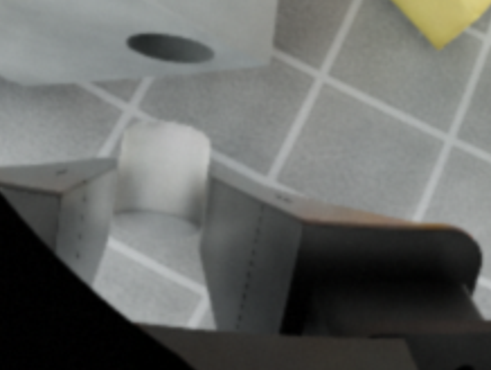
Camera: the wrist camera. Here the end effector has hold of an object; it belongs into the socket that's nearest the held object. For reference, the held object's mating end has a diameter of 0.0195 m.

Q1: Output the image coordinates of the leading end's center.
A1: [167, 139]
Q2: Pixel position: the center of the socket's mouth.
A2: [170, 49]
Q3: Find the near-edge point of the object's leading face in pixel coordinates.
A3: [170, 121]
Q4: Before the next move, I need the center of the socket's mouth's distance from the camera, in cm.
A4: 19.9 cm
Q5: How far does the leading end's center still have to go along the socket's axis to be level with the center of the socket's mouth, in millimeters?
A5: 21.6 mm
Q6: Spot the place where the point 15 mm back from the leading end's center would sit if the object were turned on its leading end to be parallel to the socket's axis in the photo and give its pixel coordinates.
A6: [156, 204]
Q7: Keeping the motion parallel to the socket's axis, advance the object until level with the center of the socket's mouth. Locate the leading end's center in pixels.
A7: [181, 50]
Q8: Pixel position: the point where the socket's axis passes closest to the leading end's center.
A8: [155, 137]
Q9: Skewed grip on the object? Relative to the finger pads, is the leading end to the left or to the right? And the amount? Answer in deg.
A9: 2 degrees right
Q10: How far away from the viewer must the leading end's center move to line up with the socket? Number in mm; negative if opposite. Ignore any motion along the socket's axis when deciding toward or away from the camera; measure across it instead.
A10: 0.0
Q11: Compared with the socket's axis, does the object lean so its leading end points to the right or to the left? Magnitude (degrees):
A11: 1 degree left
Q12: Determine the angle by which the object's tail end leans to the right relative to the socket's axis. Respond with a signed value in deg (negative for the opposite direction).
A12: 1
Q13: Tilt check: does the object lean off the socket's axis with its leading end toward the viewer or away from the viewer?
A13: Away
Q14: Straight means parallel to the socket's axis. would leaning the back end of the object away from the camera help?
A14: yes
